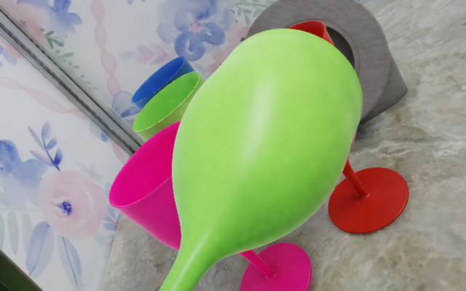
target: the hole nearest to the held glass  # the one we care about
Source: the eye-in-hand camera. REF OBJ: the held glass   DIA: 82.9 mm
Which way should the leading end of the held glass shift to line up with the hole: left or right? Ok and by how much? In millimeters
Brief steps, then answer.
Leading end at (286, 101), hole at (310, 68)
Gap along the axis ≈ 171.1 mm
Pushed straight in, it lands at (312, 63)
Its miss has a component of 1.9 px right
Scale that way ≈ 1.02 px/mm
Offset = 1.9 / 1.02 = 1.9 mm
So: 1.9 mm left
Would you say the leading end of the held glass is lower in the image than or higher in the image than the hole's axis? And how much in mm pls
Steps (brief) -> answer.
Leading end at (286, 101), hole at (310, 68)
Gap along the axis ≈ 171.1 mm
Pushed straight in, it lands at (312, 63)
Its miss has a component of 4.9 px up in the image
Scale that way ≈ 1.02 px/mm
Offset = 4.9 / 1.02 = 4.8 mm
So: 4.8 mm higher
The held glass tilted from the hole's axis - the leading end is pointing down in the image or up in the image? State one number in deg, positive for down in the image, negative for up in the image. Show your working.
Leading end at (286, 101)
50 mm back along its center line: (258, 149)
If it were straight, that would be at (269, 126)
The difference has a component of 25.6 px down in the image
At about 2.07 px/mm, that's 25.6 / 2.07 = 12.4 mm
Its tail end leans asin(12.4 / 50) = 14° that way, so its leading end points up in the image
So: -14
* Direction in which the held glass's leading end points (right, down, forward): [0.37, -0.54, 0.76]
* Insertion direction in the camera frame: [0.28, -0.33, 0.90]
